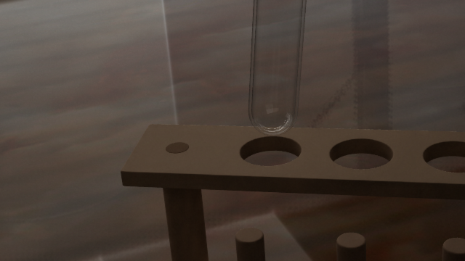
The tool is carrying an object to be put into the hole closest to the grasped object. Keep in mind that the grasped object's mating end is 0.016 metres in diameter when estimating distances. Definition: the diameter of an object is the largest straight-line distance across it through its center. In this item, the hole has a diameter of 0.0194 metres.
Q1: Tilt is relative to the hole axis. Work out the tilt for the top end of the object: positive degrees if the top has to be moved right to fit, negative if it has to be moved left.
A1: -6°
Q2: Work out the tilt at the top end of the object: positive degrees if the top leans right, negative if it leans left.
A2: +6°
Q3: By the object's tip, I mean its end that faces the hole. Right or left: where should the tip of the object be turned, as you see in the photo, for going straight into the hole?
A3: right
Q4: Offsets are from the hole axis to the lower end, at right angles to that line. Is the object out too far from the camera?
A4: Yes
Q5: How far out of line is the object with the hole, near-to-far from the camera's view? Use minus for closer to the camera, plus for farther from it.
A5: +6.5 mm
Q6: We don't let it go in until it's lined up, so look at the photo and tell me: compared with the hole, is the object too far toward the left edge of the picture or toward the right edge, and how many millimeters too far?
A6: Toward the right edge, 0.7 mm
